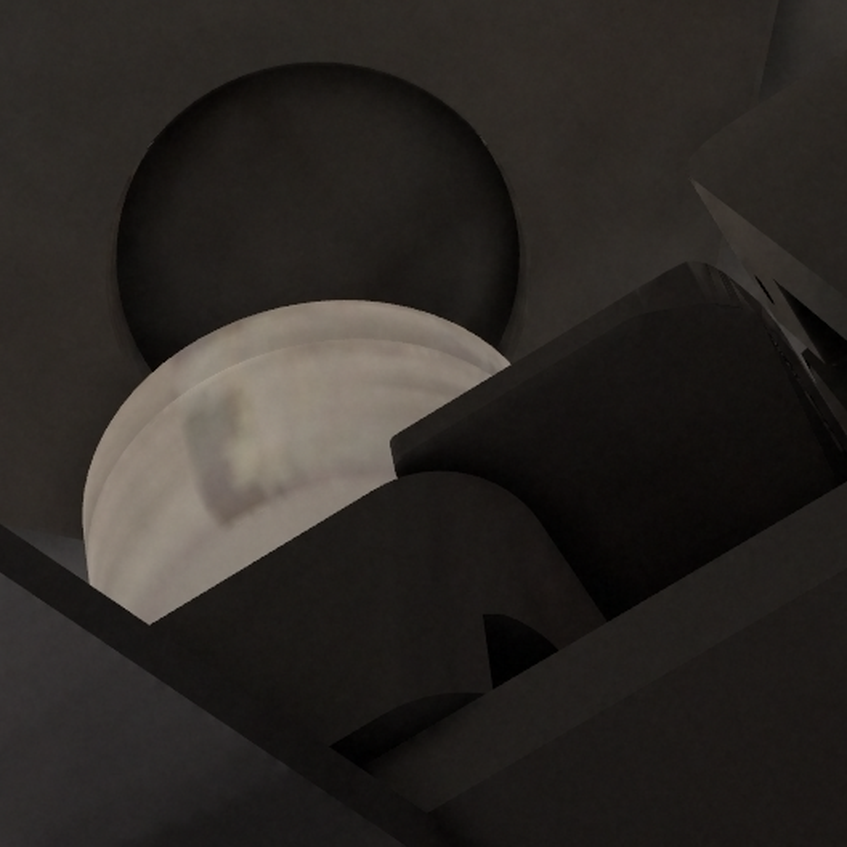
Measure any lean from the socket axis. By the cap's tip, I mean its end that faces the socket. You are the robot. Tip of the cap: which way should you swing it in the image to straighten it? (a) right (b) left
a
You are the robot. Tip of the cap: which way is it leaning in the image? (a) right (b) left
b
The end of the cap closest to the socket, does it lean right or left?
It leans left.
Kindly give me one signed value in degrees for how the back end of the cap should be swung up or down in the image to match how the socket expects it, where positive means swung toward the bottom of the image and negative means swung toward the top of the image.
-24°
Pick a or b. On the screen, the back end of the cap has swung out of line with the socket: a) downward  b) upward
a
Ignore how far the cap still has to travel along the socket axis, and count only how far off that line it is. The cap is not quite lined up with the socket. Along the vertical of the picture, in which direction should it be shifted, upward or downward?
Upward
